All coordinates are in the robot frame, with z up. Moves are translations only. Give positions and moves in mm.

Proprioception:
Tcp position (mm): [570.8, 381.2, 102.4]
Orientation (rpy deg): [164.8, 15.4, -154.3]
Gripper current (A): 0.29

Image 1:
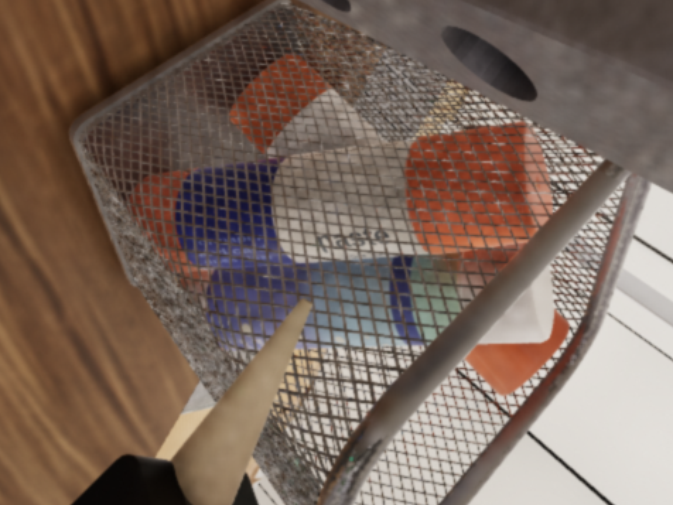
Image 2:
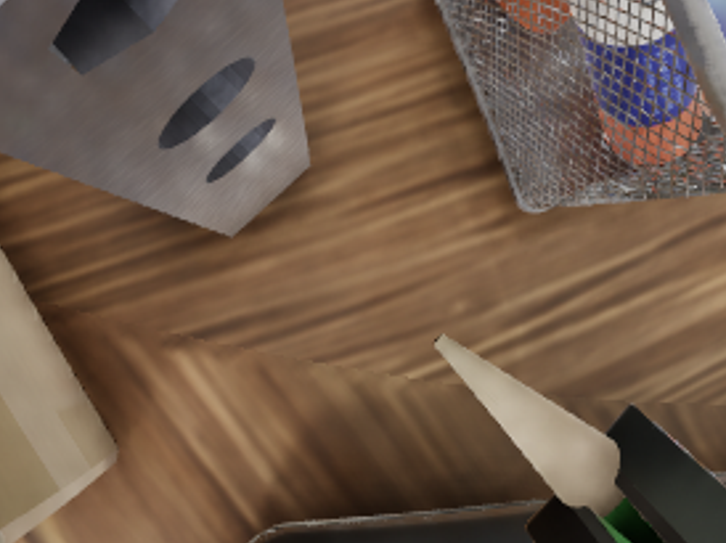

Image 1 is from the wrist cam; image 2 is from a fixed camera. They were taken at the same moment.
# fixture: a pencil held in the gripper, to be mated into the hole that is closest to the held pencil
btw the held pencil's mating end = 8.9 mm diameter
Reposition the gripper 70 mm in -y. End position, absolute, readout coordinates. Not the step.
[570.8, 311.2, 102.4]
